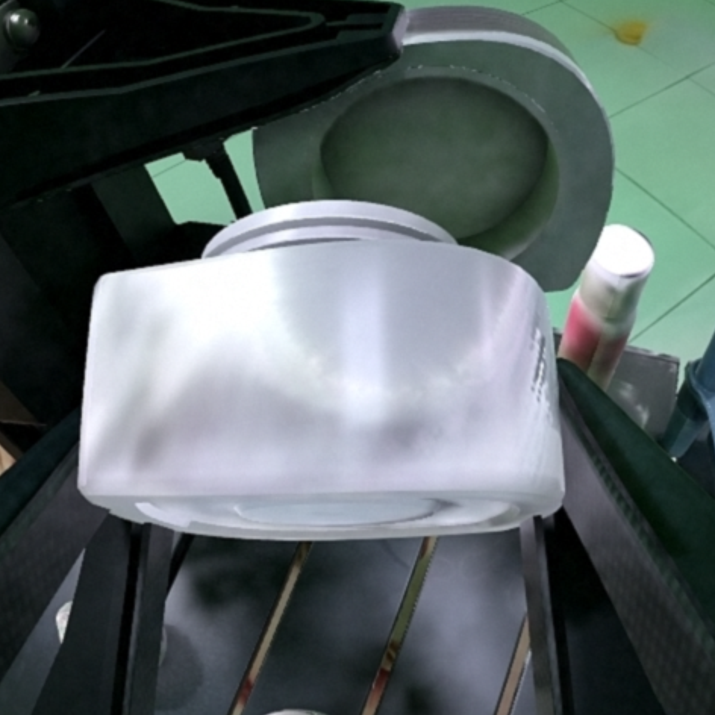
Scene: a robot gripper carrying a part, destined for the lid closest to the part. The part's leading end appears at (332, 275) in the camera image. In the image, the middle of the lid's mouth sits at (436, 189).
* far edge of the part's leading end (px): (334, 327)
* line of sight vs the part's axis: 62°
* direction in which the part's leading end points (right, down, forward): [0.00, -0.91, 0.41]
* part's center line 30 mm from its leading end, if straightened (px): (305, 468)
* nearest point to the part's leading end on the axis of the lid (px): (439, 265)
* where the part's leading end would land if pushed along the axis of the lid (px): (343, 199)

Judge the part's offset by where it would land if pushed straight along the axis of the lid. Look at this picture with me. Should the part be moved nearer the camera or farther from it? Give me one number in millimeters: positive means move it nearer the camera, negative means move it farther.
+2.8 mm

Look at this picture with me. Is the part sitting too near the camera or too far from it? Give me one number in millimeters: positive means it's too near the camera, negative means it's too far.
-2.8 mm

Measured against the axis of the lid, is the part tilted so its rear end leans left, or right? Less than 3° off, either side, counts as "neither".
right

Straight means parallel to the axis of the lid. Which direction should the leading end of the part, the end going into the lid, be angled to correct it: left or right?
right

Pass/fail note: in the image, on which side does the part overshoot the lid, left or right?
Left

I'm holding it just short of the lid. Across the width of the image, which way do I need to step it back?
To the right.

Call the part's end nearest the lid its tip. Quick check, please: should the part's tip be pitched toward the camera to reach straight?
No

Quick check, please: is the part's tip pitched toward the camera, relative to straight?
Yes
